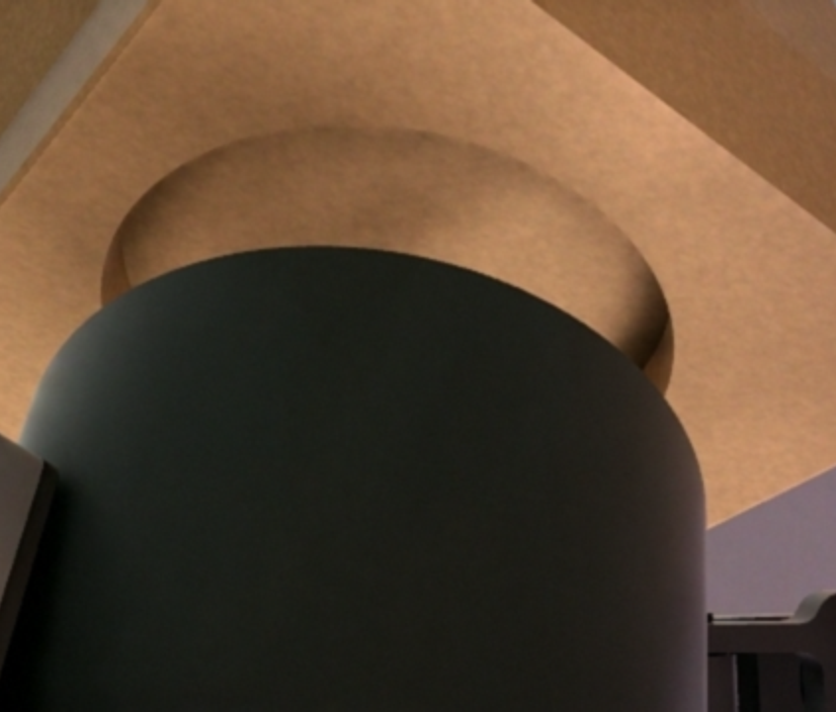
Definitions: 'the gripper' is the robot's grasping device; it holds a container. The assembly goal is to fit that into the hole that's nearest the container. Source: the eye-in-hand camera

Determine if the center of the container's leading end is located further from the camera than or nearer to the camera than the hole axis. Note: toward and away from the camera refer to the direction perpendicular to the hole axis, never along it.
Nearer

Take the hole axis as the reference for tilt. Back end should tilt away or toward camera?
away

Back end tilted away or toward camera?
toward

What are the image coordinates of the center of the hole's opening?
(379, 348)

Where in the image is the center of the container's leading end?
(355, 517)

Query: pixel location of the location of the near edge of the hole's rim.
(417, 129)

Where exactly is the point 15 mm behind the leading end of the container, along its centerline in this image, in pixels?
(337, 623)

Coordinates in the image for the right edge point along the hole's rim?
(663, 398)

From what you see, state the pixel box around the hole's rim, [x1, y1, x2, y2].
[101, 124, 674, 514]

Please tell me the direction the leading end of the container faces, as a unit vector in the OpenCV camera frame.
[0.15, -0.66, 0.74]

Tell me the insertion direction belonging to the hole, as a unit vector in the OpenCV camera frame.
[0.16, -0.75, 0.65]

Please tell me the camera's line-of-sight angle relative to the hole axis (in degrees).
49

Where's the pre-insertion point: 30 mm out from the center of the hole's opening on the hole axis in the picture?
(347, 530)

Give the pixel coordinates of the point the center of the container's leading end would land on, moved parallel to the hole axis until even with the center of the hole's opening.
(394, 290)

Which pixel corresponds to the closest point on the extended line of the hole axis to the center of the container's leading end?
(340, 571)

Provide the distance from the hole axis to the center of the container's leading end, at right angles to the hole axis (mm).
12.0
